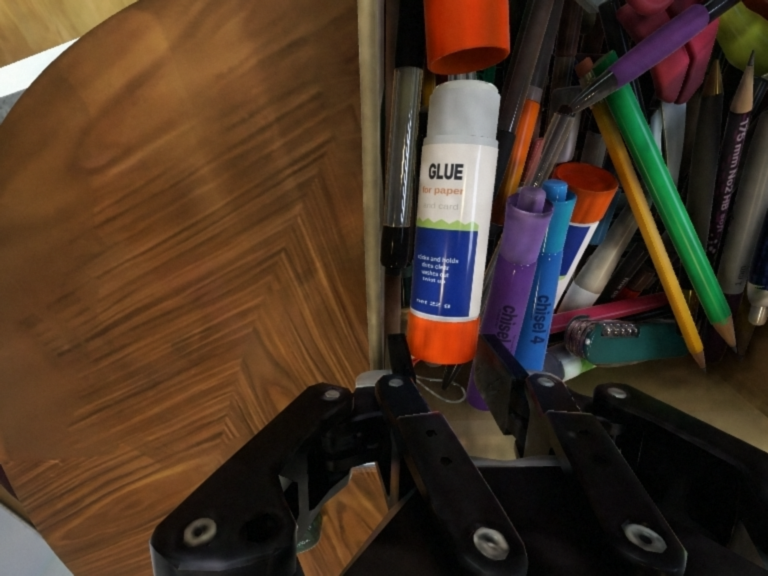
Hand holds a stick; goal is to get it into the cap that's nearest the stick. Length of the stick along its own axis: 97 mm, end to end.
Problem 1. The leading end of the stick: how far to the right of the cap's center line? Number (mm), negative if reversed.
-1.5
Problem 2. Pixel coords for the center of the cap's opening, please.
[468, 61]
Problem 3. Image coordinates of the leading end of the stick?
[465, 88]
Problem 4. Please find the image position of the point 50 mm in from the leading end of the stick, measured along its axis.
[453, 233]
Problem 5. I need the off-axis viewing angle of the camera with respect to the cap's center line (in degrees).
73°
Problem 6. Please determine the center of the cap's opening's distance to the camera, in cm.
16.3 cm
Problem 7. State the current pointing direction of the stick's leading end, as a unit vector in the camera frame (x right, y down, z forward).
[0.05, -0.98, -0.17]
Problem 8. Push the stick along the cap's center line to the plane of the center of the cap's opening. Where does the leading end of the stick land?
[463, 62]
